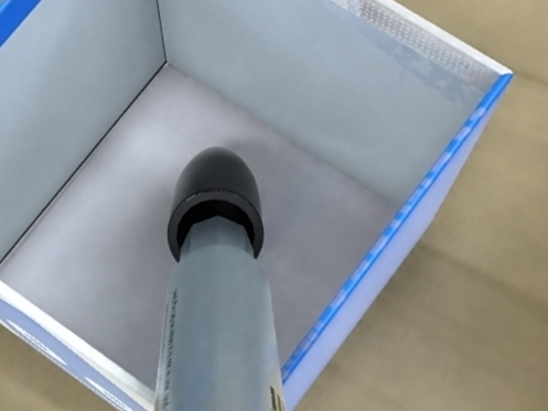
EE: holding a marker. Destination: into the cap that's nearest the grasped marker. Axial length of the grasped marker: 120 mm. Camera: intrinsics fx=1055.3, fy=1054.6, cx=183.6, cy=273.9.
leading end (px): x=217, y=250
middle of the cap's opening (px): x=215, y=236
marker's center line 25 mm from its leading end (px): x=217, y=292
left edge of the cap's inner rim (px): x=176, y=235
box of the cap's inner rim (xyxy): [176, 198, 254, 272]
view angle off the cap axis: 20°
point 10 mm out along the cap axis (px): x=215, y=252
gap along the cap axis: 1.6 mm
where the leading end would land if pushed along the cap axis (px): x=217, y=247
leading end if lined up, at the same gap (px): x=215, y=238
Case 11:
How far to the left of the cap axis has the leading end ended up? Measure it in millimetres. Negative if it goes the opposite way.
-0.5
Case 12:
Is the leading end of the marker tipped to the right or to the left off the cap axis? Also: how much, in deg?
0°
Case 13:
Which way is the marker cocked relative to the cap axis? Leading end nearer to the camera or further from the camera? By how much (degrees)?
further, 1°
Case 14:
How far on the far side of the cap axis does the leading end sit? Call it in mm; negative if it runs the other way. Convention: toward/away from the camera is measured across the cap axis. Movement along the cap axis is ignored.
2.7
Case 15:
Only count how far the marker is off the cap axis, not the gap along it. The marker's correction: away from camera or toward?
Toward the camera.
